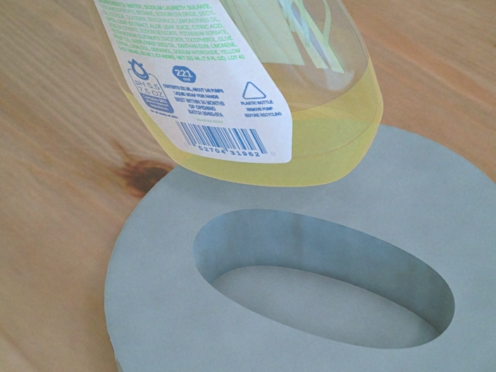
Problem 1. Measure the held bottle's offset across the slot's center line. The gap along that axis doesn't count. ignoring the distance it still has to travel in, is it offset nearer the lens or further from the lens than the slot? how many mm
further from the lens, 28.3 mm
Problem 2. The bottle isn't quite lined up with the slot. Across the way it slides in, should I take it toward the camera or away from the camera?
toward
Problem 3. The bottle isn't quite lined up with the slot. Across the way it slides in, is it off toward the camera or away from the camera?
away
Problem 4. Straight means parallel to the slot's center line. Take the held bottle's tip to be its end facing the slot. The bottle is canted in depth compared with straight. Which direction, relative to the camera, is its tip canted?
Toward the camera
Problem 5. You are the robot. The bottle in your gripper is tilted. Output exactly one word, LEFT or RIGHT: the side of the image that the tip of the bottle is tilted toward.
RIGHT
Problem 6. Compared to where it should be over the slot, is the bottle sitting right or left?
left
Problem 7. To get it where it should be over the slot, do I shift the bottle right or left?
right
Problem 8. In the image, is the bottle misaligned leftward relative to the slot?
Yes
